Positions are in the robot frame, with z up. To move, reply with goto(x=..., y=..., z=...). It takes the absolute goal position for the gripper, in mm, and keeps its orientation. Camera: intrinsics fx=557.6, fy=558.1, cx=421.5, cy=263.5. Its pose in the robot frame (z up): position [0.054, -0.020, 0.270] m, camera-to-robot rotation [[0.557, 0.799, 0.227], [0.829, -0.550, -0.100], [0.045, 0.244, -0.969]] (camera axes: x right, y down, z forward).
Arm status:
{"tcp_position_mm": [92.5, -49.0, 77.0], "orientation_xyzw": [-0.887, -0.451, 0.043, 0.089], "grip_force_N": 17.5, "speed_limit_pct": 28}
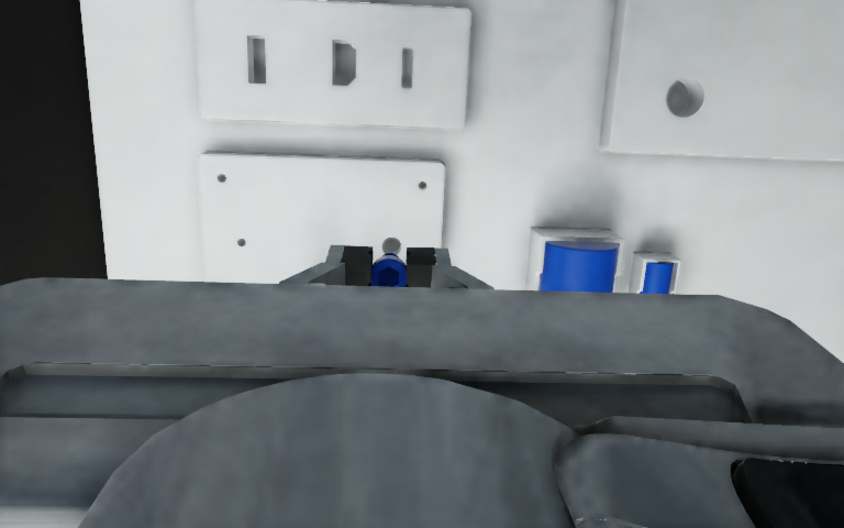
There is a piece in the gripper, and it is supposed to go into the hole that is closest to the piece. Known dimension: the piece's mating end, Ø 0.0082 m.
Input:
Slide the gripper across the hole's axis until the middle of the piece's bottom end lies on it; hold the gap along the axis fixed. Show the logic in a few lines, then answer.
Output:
Now at [92.5, -49.0, 77.0]
Move by [3.5, -2.0, 0.0]
x: 92.5 + 3.5 = 96.0
y: -49.0 - 2.0 = -51.0
z: 77.0 + 0.0 = 77.0
Final answer: goto(x=96.0, y=-51.0, z=77.0)
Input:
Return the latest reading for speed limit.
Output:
28%
